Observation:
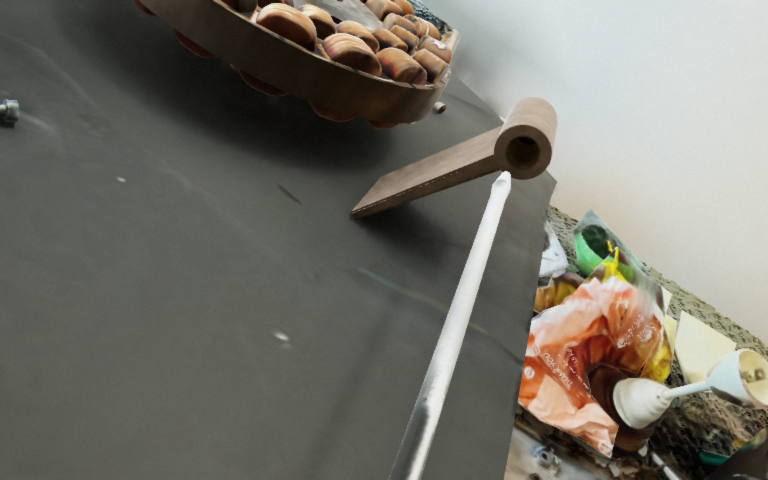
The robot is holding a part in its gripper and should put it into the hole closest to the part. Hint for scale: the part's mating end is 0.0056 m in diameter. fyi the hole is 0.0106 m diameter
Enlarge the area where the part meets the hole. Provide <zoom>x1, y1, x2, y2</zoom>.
<zoom>450, 120, 560, 230</zoom>
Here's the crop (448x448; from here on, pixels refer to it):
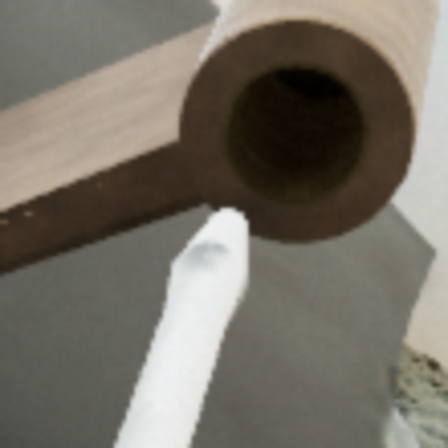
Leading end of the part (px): (228, 227)
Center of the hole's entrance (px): (295, 133)
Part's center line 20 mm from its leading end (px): (197, 320)
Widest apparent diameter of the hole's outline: 138 px
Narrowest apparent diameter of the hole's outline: 131 px
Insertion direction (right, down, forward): [0.26, -0.39, 0.88]
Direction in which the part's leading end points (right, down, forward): [0.26, -0.41, 0.88]
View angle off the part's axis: 20°
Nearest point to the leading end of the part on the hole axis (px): (285, 164)
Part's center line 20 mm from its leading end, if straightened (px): (197, 315)
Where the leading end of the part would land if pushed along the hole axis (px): (239, 195)
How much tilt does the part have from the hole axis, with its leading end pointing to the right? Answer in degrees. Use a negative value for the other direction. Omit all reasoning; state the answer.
0
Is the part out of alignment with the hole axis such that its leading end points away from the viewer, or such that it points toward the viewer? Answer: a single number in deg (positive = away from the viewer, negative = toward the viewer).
-1
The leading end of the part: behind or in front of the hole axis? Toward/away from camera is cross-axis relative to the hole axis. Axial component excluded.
Behind
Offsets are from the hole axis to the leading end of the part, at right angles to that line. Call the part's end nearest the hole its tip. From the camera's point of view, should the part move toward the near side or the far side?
Toward the near side.
